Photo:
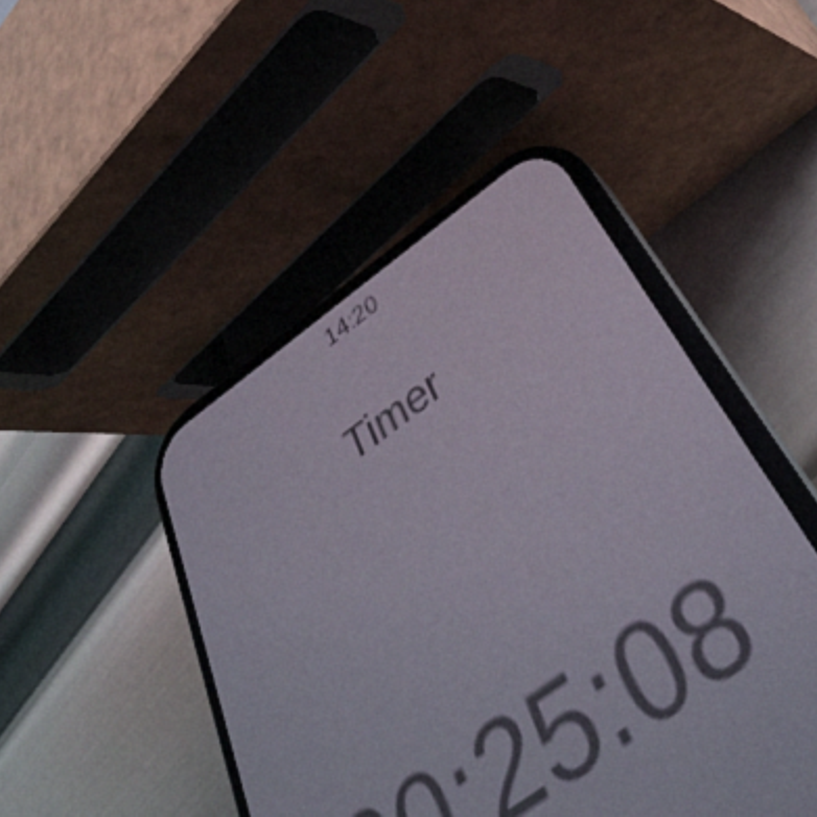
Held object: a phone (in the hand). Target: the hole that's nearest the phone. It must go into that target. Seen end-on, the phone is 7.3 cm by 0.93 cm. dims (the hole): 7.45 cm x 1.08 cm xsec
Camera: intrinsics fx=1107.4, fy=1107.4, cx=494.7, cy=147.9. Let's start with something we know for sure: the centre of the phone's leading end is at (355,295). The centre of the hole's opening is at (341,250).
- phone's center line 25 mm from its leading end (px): (424,450)
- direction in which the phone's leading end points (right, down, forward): [-0.41, -0.67, 0.61]
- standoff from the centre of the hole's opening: 7.8 mm
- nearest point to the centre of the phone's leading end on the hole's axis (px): (356,298)
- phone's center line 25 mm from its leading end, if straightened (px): (409,465)
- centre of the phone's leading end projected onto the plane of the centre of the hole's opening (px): (340,247)
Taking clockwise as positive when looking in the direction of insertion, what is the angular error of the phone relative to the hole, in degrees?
17°
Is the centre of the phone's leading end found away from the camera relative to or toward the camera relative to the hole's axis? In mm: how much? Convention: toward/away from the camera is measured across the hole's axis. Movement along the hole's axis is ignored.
toward, 0.8 mm
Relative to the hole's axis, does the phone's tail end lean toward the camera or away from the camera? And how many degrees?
toward, 6°
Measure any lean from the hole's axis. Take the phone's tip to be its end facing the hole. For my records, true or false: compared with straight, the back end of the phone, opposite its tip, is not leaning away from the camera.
True
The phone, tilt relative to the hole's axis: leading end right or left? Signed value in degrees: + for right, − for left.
-5
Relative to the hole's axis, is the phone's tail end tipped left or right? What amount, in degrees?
right, 5°
